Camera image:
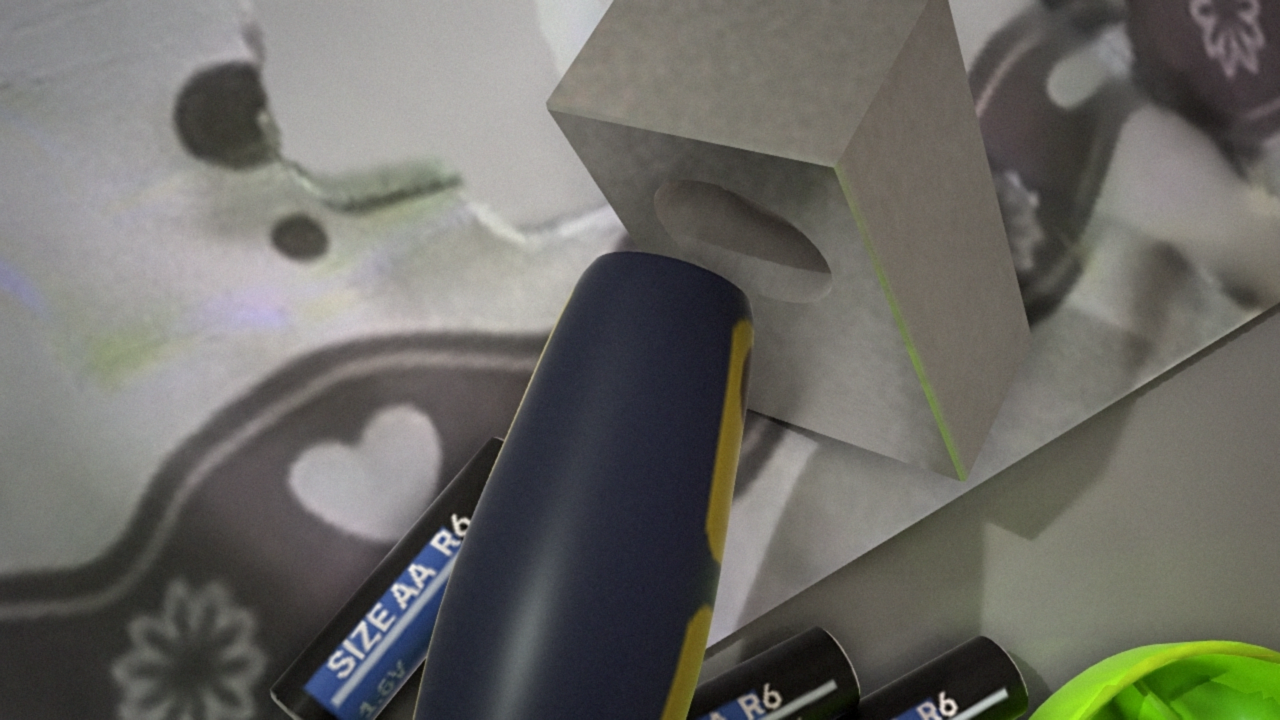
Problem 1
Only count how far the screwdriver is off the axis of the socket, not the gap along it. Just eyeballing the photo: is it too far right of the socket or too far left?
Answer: It's too far left.
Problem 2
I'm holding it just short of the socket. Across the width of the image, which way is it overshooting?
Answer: To the left.
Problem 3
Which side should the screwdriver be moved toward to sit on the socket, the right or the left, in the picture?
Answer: right
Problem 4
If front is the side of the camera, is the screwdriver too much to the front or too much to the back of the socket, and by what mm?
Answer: Too much to the front, 2 mm.
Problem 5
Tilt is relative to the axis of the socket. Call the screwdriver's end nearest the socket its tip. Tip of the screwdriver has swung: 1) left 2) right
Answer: 1
